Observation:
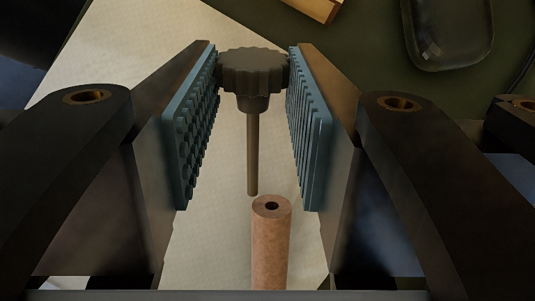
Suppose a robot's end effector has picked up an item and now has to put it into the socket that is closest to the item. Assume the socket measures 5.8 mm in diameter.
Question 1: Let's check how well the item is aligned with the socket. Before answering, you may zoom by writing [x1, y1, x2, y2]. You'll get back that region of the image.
[190, 120, 310, 240]
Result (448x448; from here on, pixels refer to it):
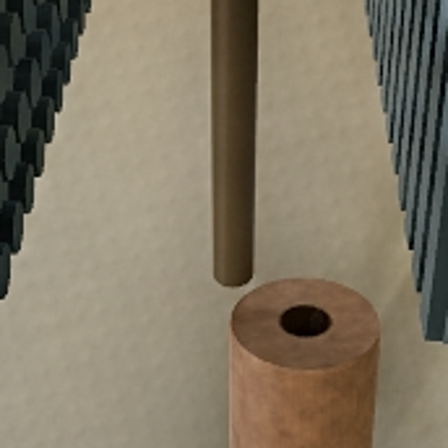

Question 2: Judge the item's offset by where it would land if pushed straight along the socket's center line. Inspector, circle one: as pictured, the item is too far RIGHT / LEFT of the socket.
Left

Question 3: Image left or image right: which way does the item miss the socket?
Image left

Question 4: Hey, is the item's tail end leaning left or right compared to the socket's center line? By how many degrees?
1° right

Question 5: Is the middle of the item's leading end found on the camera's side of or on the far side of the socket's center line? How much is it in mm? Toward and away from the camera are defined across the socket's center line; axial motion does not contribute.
2.1 mm to the far side

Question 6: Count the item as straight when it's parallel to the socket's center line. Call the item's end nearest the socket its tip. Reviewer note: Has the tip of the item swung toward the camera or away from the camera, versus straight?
The tip has swung 9° away from the camera.

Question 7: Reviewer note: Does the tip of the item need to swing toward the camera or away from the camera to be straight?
The tip needs to swing 9° toward the camera.

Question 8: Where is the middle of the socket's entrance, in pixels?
[305, 320]

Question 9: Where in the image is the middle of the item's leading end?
[233, 275]

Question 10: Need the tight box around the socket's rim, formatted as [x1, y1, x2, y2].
[279, 305, 330, 336]

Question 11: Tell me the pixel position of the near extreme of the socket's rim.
[305, 336]

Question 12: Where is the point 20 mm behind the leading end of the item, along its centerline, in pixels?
[233, 138]

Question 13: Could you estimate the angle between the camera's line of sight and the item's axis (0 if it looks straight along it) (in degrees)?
46

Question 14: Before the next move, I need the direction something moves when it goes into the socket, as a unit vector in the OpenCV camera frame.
[-0.02, 0.89, 0.46]

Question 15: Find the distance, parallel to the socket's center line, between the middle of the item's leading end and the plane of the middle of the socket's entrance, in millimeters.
4.8 mm

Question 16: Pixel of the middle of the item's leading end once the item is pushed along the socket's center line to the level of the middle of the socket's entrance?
[233, 308]
